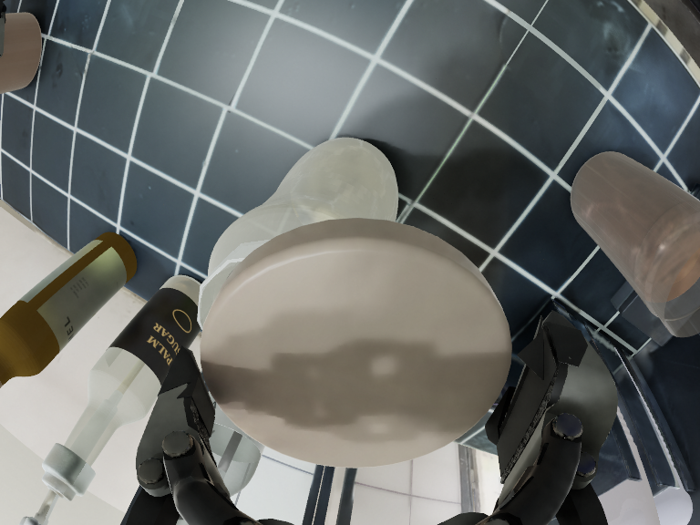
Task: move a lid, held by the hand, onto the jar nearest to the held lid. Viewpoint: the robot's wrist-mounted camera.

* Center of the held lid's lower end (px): (355, 355)
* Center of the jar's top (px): (280, 336)
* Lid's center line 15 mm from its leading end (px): (356, 384)
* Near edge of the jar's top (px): (296, 260)
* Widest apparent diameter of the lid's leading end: 282 px
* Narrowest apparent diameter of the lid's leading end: 220 px
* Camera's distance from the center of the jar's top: 15.0 cm
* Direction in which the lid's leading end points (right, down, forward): [0.01, -0.45, 0.89]
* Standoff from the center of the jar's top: 12.3 mm
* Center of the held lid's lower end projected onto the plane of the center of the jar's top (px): (359, 333)
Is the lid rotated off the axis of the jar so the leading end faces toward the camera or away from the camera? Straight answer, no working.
Away
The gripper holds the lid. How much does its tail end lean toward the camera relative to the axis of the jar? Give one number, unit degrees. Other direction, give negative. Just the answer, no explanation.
5
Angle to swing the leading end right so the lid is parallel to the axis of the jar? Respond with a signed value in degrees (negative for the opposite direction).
6
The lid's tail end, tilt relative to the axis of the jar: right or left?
Right
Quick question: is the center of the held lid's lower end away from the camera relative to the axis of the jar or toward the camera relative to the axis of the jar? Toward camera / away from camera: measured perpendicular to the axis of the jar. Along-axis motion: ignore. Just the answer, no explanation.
Toward
